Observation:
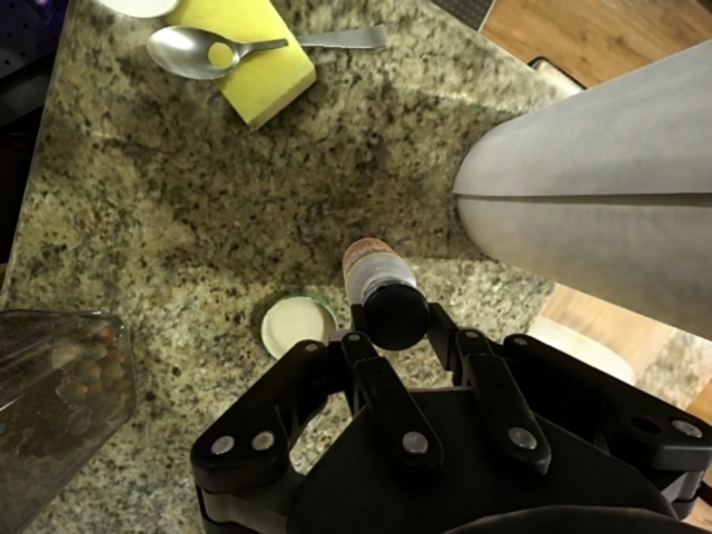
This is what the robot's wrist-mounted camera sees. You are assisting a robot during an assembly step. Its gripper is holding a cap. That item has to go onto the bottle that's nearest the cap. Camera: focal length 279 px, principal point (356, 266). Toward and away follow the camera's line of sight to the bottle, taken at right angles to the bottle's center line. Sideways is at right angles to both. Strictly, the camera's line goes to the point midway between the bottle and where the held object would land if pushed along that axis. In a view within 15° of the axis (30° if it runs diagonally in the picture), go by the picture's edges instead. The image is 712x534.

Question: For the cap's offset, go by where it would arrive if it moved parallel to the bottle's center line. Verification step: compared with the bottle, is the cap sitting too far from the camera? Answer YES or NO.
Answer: YES

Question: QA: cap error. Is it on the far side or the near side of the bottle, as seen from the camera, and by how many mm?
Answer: Far side, 5 mm

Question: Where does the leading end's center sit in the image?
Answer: (392, 311)

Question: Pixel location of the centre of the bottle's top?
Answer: (387, 300)

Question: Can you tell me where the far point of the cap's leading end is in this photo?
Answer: (406, 338)

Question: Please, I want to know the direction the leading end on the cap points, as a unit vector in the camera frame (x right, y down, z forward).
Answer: [-0.03, -0.18, 0.98]

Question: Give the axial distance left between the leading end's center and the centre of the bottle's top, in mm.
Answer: 5 mm

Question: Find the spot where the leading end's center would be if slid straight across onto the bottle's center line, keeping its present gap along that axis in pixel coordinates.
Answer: (389, 303)

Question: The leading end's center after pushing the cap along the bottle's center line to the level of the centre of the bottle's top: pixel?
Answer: (390, 307)
